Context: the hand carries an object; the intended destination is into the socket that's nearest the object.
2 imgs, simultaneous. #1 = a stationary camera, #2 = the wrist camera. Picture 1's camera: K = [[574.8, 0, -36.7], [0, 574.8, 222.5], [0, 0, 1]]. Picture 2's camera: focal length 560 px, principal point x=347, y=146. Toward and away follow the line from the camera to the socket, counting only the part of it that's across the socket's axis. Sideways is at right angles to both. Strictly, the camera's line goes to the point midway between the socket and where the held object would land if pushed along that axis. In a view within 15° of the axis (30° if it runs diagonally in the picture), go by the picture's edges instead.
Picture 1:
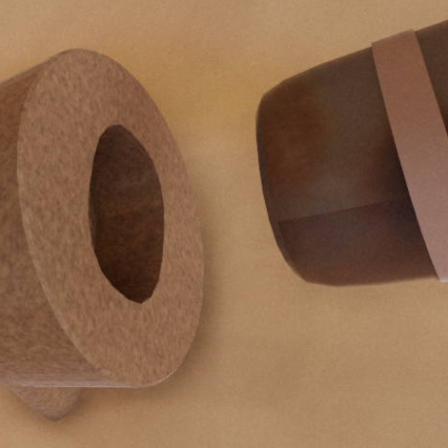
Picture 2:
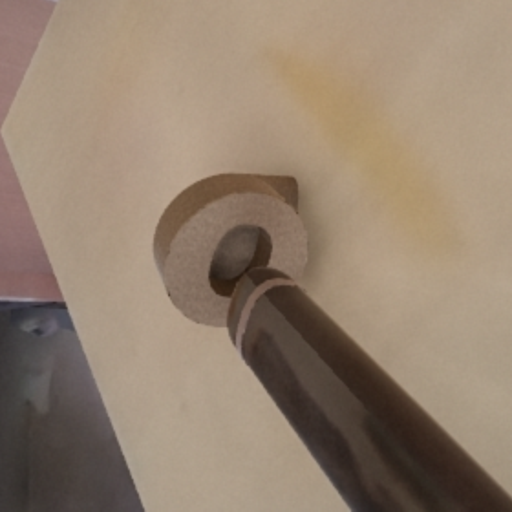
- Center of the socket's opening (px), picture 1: x=129, y=210
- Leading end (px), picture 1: x=280, y=187
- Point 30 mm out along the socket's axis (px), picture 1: x=316, y=168
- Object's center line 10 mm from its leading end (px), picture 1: x=361, y=167
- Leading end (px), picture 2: x=254, y=301
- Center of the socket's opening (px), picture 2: x=241, y=261
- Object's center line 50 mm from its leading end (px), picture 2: x=319, y=378
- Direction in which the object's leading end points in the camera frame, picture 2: [-0.52, -0.23, 0.82]
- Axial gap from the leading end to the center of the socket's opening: 25.9 mm
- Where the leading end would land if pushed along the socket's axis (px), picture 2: x=232, y=269
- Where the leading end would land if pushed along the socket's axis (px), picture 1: x=120, y=221
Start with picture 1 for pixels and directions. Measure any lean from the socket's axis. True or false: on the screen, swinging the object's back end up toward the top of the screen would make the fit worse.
True
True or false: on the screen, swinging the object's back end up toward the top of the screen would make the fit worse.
True
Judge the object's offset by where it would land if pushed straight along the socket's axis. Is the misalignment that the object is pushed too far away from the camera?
No
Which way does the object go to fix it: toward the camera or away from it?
Away from the camera, 4.2 mm.
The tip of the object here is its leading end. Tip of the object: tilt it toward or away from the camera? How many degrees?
Away, 3.5°
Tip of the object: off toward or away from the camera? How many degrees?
Toward, 3.5°
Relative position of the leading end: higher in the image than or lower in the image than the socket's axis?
Lower
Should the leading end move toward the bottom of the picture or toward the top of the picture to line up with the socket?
Up
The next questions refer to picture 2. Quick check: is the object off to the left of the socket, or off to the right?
It's off to the left.
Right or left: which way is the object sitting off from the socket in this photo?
left
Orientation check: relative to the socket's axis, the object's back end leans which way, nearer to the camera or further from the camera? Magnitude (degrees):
Nearer, 1.1°
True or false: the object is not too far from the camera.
False
